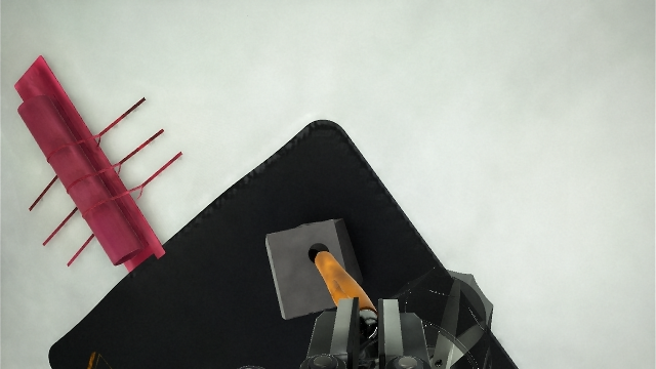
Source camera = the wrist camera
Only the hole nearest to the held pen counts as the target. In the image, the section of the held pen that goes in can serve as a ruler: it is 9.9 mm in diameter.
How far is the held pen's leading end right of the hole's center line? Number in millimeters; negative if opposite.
0.3

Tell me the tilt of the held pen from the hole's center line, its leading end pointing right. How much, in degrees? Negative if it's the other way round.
-1

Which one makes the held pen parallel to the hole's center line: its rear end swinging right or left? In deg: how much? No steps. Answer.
Left, 1 degree

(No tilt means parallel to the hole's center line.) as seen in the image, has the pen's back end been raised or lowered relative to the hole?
it's been lowered.

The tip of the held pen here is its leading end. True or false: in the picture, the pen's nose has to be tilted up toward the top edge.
False

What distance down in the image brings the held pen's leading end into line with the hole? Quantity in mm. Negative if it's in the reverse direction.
-0.4

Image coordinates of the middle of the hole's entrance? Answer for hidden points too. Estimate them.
(318, 253)

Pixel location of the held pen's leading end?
(319, 254)

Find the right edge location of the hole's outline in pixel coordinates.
(329, 253)

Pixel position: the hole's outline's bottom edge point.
(318, 264)

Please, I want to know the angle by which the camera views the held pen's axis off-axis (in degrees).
13 degrees

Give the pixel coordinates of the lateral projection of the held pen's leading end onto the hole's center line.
(319, 253)

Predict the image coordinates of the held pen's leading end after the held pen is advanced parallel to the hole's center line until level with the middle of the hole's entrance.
(319, 254)
